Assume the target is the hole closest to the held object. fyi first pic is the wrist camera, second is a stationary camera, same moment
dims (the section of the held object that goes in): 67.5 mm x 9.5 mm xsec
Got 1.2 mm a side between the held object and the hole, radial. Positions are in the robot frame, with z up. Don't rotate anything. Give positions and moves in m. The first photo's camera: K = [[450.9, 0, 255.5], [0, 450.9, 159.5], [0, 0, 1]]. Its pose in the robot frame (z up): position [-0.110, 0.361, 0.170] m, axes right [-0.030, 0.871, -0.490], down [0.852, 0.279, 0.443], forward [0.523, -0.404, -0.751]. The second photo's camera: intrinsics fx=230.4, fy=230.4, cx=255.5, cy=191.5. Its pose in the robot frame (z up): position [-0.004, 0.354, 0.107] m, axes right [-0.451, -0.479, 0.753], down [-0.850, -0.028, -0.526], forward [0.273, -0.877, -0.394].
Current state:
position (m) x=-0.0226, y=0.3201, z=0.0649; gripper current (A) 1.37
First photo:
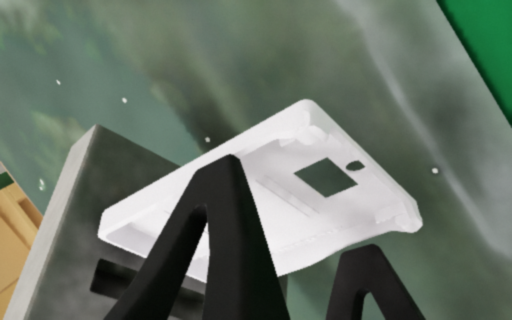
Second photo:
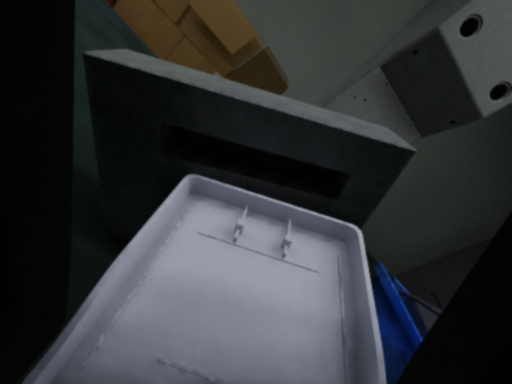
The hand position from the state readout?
x=-0.0226, y=0.3201, z=0.0649
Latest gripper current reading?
1.37 A
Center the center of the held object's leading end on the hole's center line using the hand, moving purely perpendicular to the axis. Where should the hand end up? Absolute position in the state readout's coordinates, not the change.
x=-0.0109, y=0.3306, z=0.0707
